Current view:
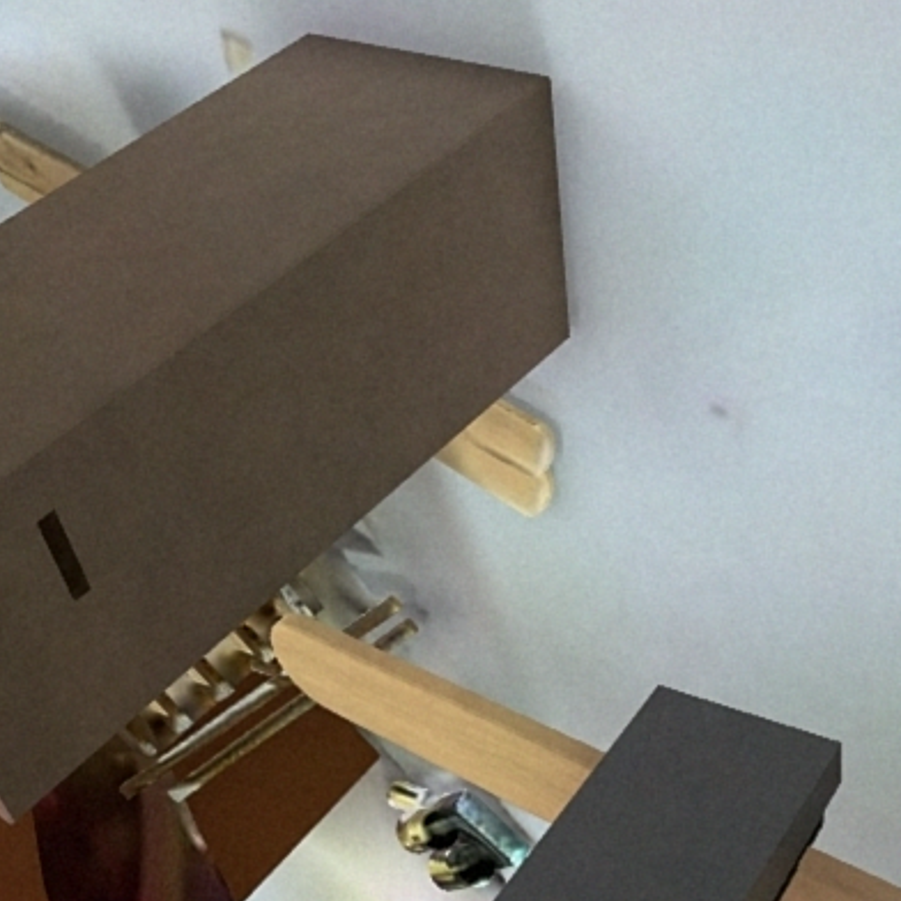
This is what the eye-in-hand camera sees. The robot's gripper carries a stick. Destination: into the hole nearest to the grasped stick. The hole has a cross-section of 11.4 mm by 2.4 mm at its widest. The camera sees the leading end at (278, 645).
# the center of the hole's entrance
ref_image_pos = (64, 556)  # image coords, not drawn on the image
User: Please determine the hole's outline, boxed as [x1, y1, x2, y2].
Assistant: [36, 508, 91, 602]
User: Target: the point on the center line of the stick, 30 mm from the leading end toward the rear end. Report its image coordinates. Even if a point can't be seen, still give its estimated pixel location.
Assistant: (525, 765)
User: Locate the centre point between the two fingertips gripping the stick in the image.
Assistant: (746, 827)
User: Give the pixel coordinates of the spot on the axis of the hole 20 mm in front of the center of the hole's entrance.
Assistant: (190, 631)
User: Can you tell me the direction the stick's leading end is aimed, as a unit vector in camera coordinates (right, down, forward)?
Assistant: [-0.71, -0.33, 0.62]
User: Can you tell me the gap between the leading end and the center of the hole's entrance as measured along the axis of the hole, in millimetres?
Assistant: 26.1 mm
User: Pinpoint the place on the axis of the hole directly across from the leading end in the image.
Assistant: (233, 656)
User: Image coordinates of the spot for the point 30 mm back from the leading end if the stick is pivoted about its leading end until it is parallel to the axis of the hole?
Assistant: (528, 786)
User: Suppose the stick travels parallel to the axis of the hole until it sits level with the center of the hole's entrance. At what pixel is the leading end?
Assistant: (109, 549)
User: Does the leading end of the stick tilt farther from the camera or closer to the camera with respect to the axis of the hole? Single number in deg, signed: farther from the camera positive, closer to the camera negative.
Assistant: 4
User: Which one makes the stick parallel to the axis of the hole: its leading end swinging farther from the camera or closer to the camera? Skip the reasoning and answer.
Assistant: Closer
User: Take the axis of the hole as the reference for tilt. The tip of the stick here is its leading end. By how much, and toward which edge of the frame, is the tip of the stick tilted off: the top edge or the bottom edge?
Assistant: 3° toward the bottom edge
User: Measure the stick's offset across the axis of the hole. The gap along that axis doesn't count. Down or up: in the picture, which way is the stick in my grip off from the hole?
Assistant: up
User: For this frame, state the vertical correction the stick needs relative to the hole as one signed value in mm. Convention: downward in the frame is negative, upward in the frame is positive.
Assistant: -3.0 mm
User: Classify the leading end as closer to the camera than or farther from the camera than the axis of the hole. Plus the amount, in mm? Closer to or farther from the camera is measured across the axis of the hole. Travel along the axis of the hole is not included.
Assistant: Farther, 5.0 mm
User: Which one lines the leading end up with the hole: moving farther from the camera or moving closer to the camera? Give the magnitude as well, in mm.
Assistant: Closer, 5.0 mm
